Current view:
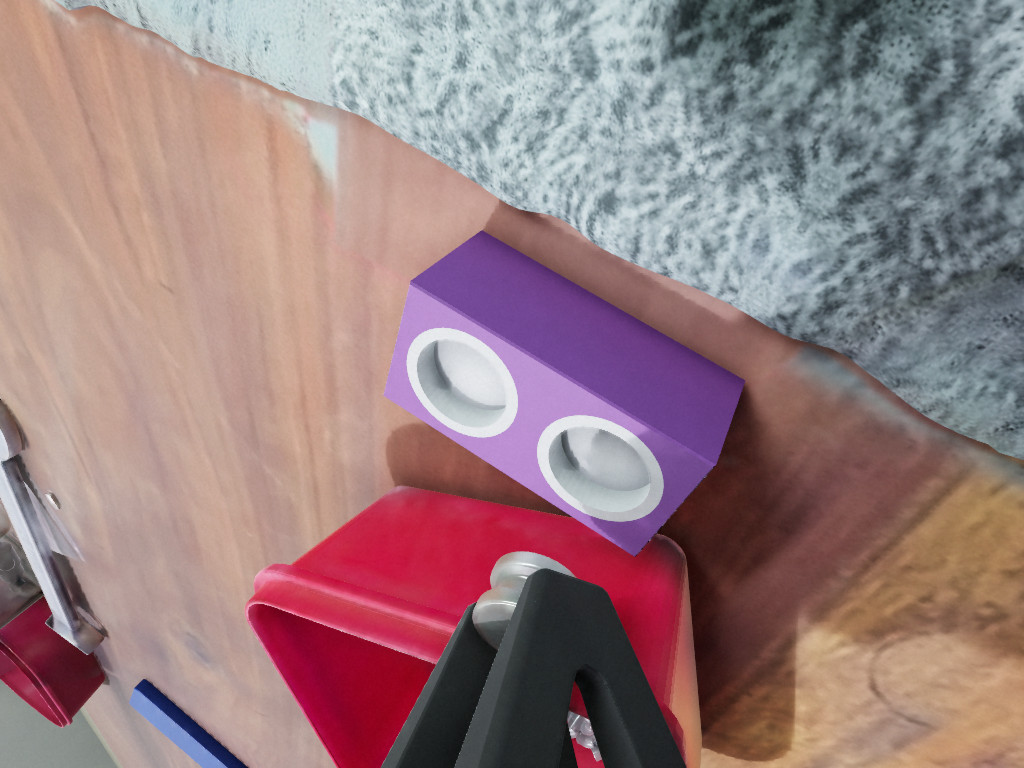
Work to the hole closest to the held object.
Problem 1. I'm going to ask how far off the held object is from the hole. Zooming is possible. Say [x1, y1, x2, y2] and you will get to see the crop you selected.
[410, 330, 700, 620]
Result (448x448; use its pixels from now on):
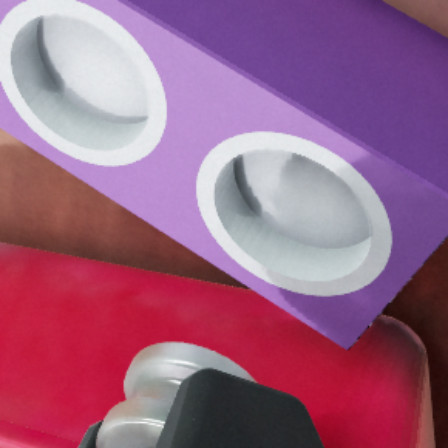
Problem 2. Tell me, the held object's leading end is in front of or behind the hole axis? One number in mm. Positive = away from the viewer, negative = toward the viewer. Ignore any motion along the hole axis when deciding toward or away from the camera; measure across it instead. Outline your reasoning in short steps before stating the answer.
Leading end at (200, 391), hole at (289, 217)
Gap along the axis ≈ 22.3 mm
Pushed straight in, it lands at (271, 262)
Its miss has a component of 48.6 px away from the viewer
Scale that way ≈ 5.33 px/mm
Offset = 48.6 / 5.33 = 9.1 mm
Final answer: 9.1
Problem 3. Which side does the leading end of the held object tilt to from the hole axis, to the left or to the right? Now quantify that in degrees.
6° left
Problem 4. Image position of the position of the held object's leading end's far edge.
(180, 425)
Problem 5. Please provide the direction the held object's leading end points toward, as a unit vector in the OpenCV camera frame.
[0.36, -0.57, 0.74]
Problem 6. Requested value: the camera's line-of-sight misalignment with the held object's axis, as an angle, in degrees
57
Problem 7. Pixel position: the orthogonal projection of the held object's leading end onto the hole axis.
(217, 345)
